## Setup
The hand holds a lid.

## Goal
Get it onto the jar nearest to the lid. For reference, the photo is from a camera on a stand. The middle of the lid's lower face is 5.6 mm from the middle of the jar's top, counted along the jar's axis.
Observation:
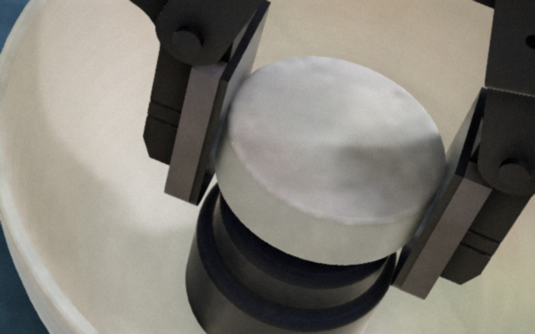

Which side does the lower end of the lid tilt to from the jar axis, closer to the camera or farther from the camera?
closer
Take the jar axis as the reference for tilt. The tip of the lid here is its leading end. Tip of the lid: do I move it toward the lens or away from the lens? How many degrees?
Away from the lens, 6.9°
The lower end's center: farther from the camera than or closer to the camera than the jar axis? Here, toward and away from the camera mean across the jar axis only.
farther
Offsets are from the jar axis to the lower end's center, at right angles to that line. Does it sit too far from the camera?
Yes.
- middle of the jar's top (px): [312, 202]
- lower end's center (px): [320, 179]
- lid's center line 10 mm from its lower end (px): [335, 142]
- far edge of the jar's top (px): [338, 137]
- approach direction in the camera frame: [-0.19, 0.57, 0.80]
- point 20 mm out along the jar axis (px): [337, 139]
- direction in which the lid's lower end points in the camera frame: [-0.23, 0.65, 0.72]
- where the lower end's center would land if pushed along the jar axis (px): [313, 195]
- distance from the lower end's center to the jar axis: 1.7 mm
